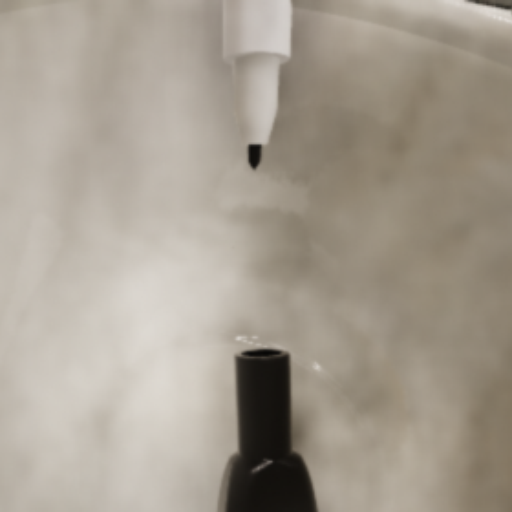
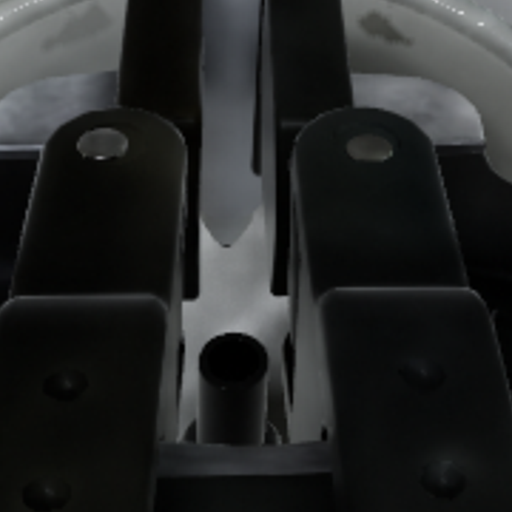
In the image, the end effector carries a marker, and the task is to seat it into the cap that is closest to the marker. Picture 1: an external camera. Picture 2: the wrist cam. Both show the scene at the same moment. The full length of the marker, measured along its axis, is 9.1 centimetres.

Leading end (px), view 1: [254, 171]
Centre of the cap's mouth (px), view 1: [261, 353]
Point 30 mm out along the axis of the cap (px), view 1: [255, 182]
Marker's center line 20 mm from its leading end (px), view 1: [256, 29]
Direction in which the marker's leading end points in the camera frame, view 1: [0.00, 0.95, 0.31]
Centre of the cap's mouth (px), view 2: [233, 360]
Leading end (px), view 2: [225, 246]
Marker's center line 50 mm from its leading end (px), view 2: [234, 23]
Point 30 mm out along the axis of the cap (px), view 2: [238, 220]
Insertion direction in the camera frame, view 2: [-0.08, 0.79, 0.61]
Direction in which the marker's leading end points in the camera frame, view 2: [-0.09, 0.64, 0.76]
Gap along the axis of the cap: 30.7 mm
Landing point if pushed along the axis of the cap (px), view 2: [221, 389]
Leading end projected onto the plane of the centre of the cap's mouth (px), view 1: [260, 358]
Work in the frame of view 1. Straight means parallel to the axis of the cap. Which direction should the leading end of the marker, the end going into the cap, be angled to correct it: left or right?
right
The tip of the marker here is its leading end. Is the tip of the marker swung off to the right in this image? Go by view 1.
No.
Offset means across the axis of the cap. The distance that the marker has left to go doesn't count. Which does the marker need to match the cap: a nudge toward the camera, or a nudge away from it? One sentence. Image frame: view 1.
It needs a nudge away from the camera.
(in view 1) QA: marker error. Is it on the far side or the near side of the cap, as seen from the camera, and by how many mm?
Near side, 5.3 mm
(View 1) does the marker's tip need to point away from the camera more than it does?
no
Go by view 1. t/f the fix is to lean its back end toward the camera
false
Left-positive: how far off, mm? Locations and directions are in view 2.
1.6 mm
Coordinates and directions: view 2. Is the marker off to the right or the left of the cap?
It's off to the left.
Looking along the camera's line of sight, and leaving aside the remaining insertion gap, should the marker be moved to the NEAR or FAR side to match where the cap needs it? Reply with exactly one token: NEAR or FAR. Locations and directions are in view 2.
FAR
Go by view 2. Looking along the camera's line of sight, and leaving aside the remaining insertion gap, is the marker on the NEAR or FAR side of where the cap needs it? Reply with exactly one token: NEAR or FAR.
NEAR
